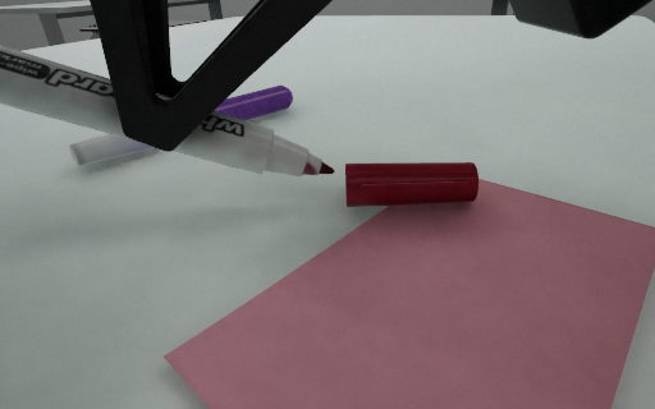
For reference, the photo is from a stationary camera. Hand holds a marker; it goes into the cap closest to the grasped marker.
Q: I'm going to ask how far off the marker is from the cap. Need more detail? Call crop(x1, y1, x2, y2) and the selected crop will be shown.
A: crop(240, 100, 370, 230)
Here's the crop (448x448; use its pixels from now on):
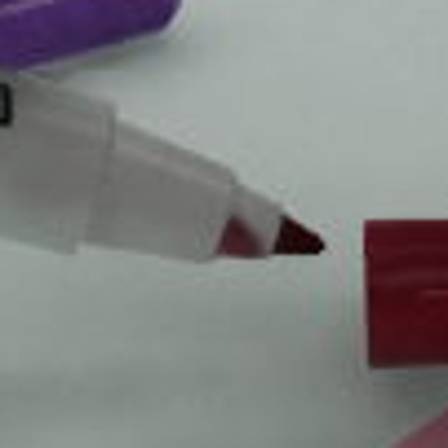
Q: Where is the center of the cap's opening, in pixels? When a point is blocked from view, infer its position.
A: (366,295)
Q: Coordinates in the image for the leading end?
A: (327,248)
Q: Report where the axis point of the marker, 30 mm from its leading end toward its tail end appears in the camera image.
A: (45,166)
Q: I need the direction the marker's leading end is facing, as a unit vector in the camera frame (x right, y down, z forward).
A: [0.93, 0.25, 0.27]
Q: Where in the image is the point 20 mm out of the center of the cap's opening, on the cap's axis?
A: (171,300)
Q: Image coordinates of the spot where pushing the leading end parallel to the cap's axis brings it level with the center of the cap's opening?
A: (365,247)
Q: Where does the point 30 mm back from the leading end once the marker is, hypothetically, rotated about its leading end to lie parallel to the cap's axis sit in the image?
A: (43,256)
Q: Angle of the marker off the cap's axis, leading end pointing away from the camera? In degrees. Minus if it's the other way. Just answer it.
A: 18
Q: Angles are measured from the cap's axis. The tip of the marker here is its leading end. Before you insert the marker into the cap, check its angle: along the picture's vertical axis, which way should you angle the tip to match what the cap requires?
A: Up
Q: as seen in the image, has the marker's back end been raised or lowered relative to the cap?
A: it's been raised.
